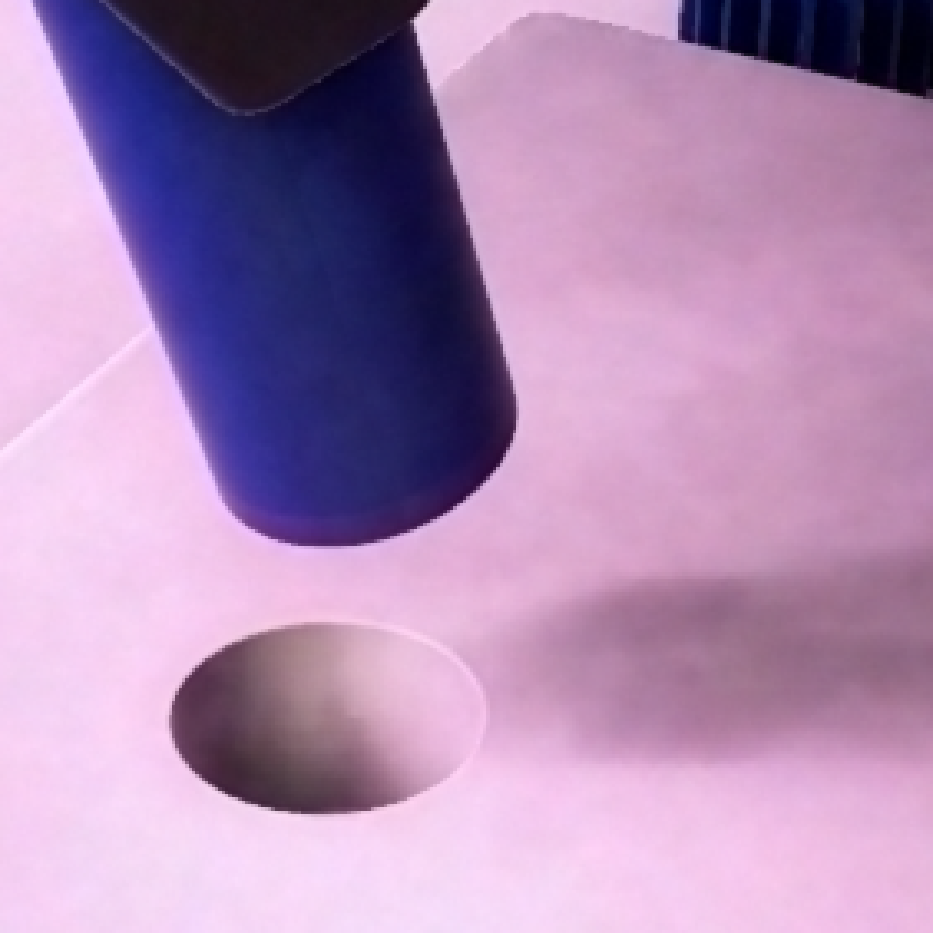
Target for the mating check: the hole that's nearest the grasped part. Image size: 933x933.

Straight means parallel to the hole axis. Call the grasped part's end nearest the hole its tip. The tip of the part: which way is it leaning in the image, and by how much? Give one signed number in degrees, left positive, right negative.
-13°
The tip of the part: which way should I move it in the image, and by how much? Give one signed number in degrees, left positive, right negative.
13°
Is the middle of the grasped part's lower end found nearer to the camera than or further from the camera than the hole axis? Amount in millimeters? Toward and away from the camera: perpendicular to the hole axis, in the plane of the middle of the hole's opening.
further, 1.4 mm
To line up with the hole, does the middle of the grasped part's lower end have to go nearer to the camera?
yes
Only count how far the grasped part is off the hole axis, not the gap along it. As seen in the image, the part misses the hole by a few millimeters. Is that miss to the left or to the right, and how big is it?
To the right, 2.5 mm
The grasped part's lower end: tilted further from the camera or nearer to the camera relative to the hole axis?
further
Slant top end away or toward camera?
away
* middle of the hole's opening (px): [327, 712]
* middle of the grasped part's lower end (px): [366, 443]
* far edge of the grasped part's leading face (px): [358, 344]
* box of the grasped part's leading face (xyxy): [216, 339, 519, 554]
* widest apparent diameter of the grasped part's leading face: 313 px
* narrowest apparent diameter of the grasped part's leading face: 202 px
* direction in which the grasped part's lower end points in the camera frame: [0.24, 0.64, 0.73]
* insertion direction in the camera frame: [0.02, 0.76, 0.65]
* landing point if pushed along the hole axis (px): [372, 695]
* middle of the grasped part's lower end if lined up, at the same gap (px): [318, 460]
